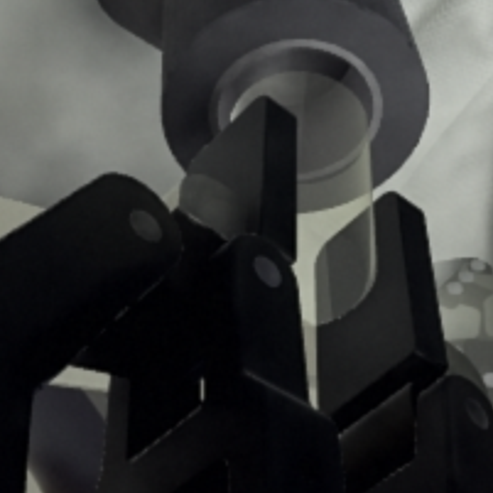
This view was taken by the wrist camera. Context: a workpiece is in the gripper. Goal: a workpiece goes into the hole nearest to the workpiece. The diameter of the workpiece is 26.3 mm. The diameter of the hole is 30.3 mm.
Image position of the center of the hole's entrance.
[295, 112]
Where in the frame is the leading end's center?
[298, 129]
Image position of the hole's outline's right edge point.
[373, 101]
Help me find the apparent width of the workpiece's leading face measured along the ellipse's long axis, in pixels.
138 px
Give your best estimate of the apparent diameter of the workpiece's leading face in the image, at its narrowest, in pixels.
112 px
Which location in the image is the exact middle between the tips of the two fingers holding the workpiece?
[309, 178]
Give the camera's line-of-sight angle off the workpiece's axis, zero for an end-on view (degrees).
36°
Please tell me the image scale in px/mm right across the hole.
5.2
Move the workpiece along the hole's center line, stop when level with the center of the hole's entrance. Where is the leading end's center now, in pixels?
[296, 114]
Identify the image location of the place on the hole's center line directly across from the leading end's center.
[297, 127]
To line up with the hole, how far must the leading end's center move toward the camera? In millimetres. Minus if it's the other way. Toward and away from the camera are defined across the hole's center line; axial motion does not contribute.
0
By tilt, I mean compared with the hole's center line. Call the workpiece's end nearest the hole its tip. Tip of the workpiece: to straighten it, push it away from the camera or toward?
Toward
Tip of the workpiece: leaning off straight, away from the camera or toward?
Away
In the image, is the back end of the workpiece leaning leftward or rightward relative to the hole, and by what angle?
Leftward, 6°
